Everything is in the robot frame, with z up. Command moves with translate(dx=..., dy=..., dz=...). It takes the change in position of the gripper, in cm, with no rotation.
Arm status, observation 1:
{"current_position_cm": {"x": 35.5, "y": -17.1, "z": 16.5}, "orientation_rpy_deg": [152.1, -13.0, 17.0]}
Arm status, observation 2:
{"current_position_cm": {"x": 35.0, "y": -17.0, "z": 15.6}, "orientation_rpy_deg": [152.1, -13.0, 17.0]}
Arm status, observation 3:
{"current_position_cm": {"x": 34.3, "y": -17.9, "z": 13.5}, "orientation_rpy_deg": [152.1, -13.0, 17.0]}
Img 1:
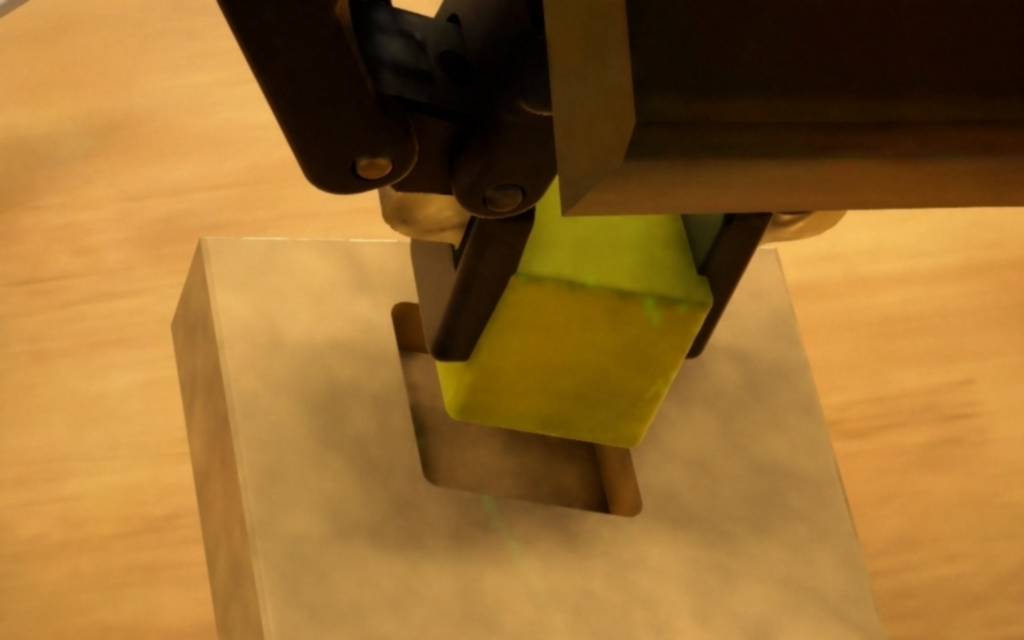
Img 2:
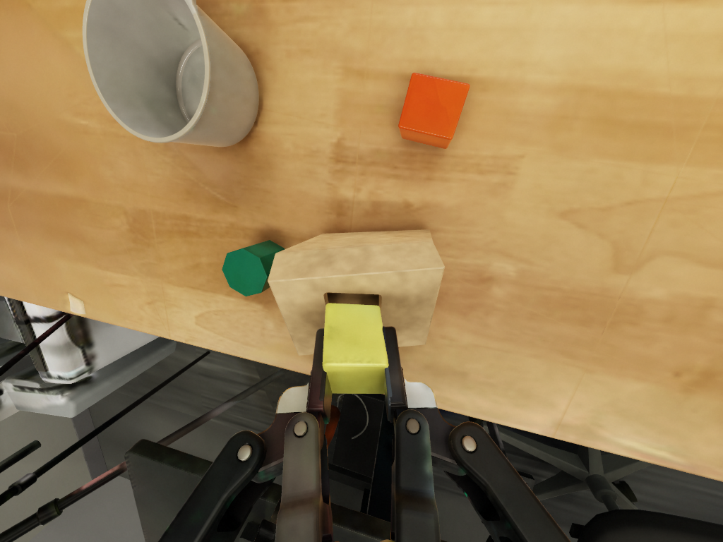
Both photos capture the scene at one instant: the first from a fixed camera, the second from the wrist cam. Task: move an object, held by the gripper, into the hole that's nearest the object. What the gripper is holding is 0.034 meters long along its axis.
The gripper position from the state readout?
{"x": 34.3, "y": -17.9, "z": 13.5}
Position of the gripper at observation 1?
{"x": 35.5, "y": -17.1, "z": 16.5}
